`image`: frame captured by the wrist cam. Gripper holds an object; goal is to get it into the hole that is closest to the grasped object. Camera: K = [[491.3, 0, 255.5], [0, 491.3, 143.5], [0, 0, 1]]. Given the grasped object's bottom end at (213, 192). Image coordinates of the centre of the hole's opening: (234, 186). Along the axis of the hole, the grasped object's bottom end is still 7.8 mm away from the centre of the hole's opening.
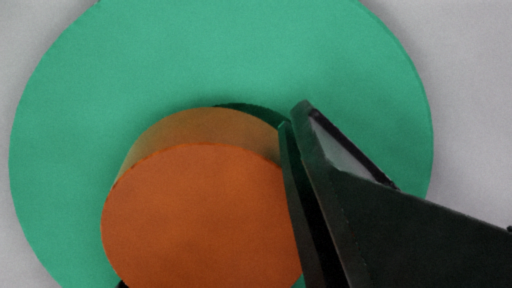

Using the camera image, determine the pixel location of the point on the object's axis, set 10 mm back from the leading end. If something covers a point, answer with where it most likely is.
(210, 221)
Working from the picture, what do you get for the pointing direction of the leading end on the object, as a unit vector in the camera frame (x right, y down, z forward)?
[-0.02, -0.44, 0.90]
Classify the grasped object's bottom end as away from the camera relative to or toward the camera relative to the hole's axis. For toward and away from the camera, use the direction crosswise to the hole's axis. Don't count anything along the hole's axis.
toward
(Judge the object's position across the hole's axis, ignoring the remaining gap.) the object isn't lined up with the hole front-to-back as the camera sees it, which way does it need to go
back, away from the camera
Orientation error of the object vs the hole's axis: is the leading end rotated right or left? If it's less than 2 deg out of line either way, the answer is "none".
right
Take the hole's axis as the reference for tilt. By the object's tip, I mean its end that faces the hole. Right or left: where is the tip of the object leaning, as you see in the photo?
right
